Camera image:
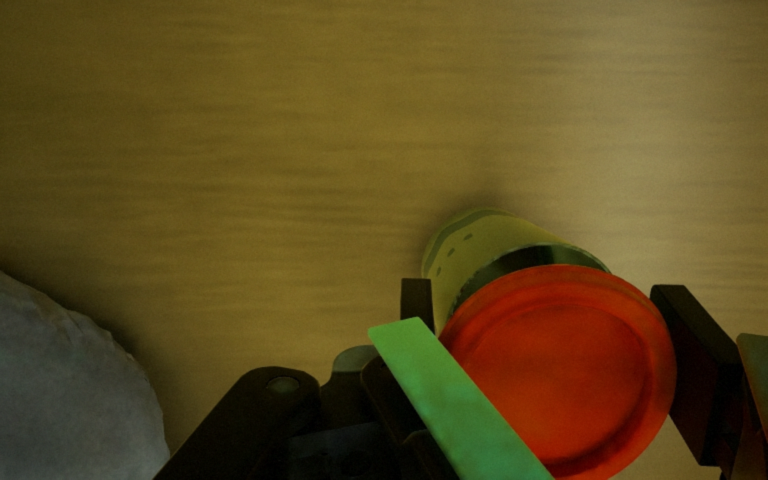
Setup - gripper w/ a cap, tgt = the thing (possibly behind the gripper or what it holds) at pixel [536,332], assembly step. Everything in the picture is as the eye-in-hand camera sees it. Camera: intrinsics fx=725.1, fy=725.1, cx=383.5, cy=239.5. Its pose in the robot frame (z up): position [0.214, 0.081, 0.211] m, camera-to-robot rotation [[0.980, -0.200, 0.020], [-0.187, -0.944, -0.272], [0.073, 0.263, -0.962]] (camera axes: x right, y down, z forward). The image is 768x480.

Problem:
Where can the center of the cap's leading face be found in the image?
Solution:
[549, 377]
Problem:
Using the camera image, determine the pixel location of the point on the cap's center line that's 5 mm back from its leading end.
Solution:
[554, 389]
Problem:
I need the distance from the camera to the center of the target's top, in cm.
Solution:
18.1 cm
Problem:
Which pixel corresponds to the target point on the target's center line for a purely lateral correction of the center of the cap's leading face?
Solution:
[563, 371]
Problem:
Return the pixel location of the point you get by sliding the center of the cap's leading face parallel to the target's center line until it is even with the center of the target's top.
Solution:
[523, 337]
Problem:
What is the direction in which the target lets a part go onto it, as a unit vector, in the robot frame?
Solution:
[0.00, 0.00, -1.00]
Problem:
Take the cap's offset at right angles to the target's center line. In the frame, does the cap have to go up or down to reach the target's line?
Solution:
It has to go up in the frame.
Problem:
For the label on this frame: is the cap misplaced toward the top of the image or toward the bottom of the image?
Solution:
Bottom
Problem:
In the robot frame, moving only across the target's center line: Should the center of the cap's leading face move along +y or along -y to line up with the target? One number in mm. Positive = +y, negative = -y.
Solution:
+0.7
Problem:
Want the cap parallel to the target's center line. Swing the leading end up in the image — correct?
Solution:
no
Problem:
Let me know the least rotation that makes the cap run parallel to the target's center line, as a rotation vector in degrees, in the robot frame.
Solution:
[-3, 5, 0]
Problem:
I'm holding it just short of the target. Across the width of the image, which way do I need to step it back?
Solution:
To the right.
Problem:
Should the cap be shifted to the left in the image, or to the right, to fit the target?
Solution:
It should be shifted to the right.
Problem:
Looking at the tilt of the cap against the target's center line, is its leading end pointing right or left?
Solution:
right
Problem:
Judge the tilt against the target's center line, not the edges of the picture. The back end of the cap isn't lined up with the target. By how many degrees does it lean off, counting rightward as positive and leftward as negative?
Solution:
-4.4°
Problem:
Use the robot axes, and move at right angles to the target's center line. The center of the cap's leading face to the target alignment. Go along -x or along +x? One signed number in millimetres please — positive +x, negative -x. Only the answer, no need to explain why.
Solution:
+3.3
